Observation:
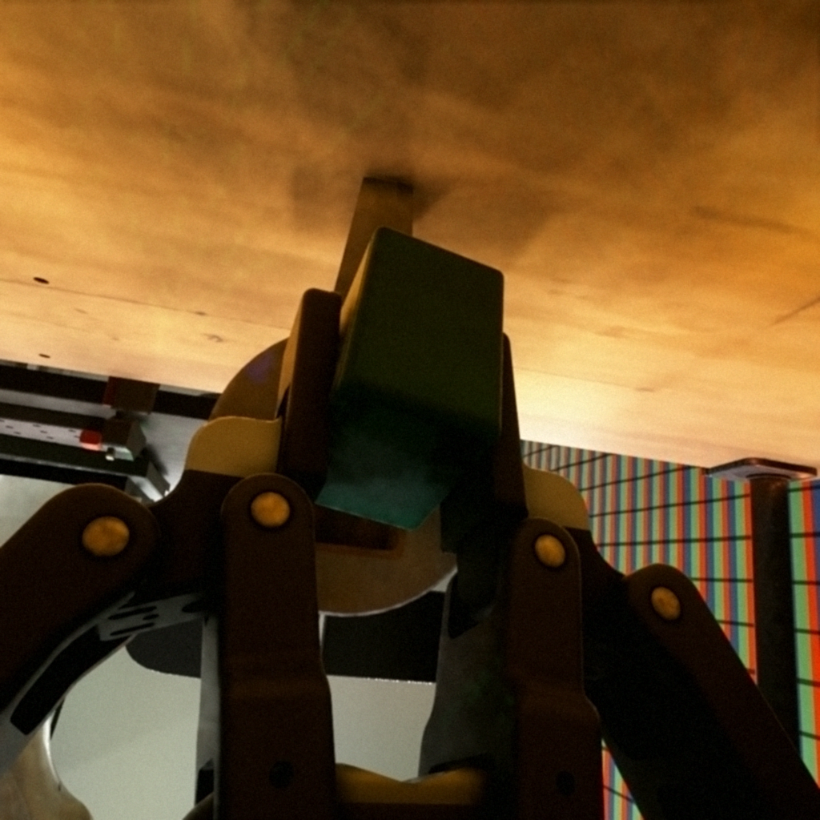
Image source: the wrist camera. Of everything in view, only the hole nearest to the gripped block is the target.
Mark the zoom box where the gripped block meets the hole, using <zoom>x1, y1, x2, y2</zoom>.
<zoom>200, 230, 580, 610</zoom>
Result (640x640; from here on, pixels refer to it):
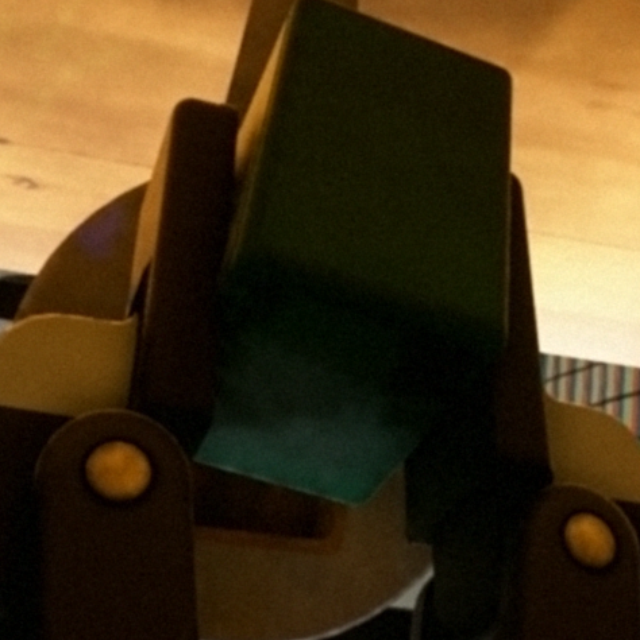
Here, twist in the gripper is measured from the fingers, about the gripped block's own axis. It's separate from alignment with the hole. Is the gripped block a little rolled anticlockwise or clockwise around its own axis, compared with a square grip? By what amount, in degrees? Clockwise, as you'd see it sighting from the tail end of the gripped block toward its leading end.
Clockwise, 7 degrees
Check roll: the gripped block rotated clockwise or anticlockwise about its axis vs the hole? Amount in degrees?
Clockwise, 6 degrees
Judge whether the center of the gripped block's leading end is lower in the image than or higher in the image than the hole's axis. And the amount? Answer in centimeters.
Higher, 0.02 cm
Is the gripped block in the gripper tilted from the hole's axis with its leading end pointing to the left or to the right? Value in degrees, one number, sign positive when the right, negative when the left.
-12
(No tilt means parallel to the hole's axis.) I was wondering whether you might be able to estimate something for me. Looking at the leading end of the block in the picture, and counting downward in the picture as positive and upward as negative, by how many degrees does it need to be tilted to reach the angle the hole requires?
-21°
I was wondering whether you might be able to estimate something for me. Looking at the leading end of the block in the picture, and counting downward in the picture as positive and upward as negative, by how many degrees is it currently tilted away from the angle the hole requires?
+21°
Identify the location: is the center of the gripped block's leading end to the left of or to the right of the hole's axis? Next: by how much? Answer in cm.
Right, 0.03 cm
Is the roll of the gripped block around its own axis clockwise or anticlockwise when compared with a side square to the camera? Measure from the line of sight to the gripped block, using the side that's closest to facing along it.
Anticlockwise
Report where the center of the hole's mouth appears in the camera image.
x=256, y=391
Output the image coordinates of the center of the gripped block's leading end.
x=283, y=343
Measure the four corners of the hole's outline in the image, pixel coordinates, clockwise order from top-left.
x=181, y=248, x=362, y=275, x=333, y=541, x=139, y=519
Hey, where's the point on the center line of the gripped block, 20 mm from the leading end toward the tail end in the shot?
x=340, y=246
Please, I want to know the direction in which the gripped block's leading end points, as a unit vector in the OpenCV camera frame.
[-0.36, 0.55, 0.75]
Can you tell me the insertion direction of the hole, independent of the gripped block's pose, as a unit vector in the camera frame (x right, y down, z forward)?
[-0.17, 0.24, 0.95]
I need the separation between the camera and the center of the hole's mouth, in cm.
16.6 cm
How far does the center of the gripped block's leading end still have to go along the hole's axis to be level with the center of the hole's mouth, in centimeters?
Unclear from nearly end-on: roughly 2.40 to 4.10 cm. A look from the side would settle it.
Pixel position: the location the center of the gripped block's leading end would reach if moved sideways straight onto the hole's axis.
x=280, y=344
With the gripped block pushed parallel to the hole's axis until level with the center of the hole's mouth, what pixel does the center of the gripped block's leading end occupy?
x=257, y=390
